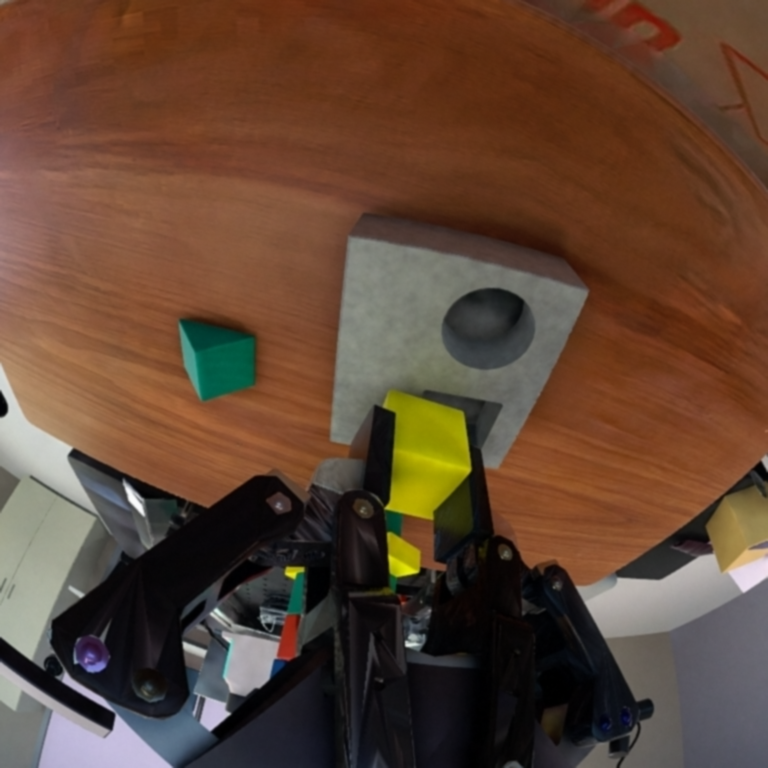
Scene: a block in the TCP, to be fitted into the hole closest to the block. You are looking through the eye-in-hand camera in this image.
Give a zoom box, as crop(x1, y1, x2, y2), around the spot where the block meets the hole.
crop(280, 340, 530, 590)
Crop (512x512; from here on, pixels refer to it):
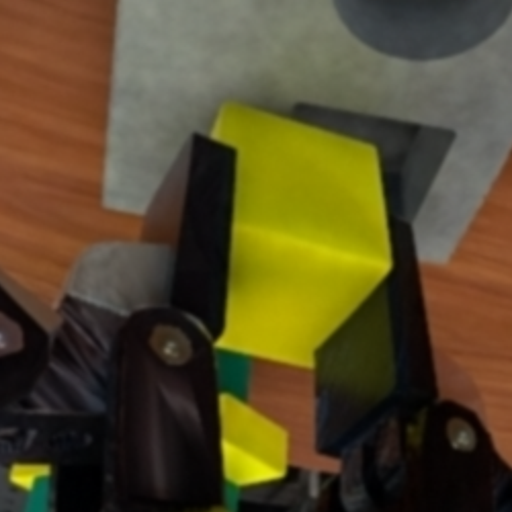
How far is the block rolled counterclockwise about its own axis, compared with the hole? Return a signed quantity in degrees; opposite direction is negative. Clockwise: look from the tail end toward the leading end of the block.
-9
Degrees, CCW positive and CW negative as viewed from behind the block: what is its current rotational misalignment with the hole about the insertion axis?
-9°
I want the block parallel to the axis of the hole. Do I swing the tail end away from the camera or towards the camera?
away
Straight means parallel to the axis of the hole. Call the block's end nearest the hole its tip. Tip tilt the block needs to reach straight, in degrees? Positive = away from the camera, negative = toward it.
-6°
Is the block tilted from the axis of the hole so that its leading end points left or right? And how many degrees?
left, 2 degrees
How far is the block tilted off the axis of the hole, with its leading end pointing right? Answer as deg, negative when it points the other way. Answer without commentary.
-2
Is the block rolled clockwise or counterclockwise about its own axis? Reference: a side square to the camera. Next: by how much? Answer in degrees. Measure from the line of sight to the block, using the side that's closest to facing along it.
clockwise, 19 degrees
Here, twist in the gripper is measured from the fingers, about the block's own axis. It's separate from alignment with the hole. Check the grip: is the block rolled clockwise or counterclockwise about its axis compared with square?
counterclockwise
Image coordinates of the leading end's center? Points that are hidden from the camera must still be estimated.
[273, 180]
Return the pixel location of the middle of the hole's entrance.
[354, 175]
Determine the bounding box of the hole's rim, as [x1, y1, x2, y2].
[260, 100, 458, 238]
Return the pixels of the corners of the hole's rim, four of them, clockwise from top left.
[294, 100], [458, 130], [404, 238], [260, 215]
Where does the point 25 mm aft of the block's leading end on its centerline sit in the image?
[270, 282]
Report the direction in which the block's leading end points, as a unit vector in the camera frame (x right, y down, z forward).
[0.08, -0.55, 0.83]
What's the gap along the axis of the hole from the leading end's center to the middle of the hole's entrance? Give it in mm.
1.9 mm
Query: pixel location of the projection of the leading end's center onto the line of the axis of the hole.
[355, 183]
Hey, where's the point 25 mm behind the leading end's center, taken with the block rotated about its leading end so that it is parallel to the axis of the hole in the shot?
[266, 291]
